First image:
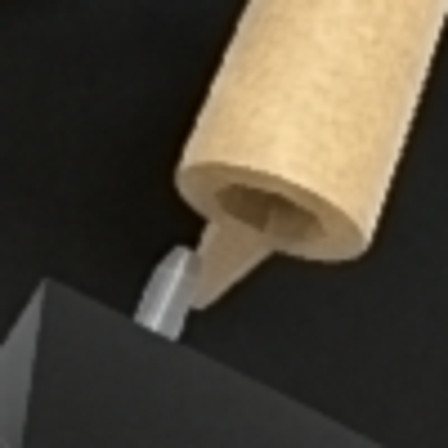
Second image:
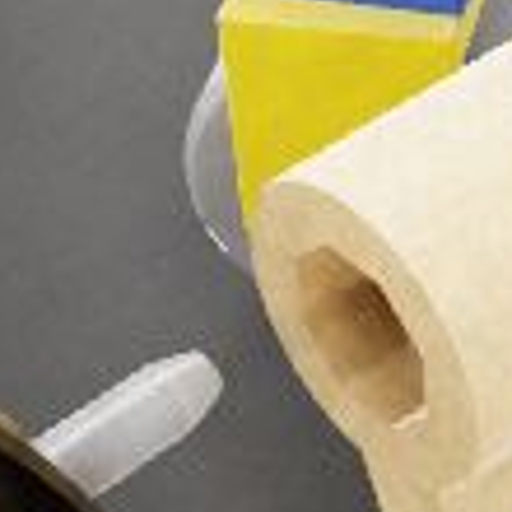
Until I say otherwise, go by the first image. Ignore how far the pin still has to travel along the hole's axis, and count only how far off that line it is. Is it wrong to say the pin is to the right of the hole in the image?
Yes
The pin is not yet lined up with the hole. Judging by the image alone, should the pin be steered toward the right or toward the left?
Toward the right
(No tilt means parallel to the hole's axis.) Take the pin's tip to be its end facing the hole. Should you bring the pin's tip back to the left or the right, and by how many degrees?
The left, 3°
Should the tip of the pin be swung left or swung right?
It should be swung left.
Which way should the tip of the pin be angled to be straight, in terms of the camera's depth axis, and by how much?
Away from the camera, 4°
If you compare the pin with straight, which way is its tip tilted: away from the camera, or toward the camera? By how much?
Toward the camera, 4 degrees
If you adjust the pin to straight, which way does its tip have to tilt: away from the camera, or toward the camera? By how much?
Away from the camera, 4 degrees
